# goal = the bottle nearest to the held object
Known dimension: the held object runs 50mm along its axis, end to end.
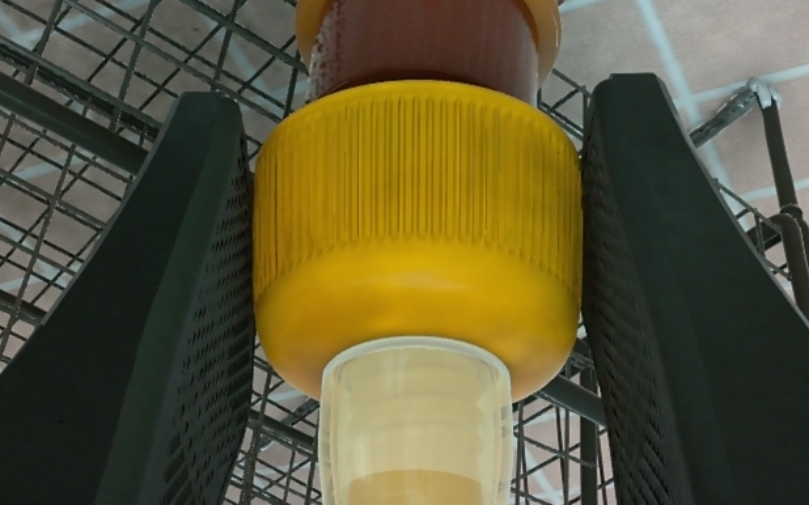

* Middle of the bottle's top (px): [416, 152]
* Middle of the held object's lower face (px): [417, 175]
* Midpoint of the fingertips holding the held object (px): [417, 163]
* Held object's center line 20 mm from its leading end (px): [418, 359]
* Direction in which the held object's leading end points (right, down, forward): [0.02, -0.80, 0.60]
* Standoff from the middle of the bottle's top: 5.0 mm
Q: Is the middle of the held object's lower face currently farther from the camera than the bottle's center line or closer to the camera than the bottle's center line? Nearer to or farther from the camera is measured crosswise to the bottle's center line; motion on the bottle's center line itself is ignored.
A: Closer
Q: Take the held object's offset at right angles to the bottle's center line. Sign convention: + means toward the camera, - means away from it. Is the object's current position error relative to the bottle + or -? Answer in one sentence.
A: The error is +.
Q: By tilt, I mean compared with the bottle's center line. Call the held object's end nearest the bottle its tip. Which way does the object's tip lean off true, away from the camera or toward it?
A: Toward
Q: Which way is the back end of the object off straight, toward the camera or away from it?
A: Away from the camera, by 9°.
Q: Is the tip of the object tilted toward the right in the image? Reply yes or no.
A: no
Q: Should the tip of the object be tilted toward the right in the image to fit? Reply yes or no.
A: yes
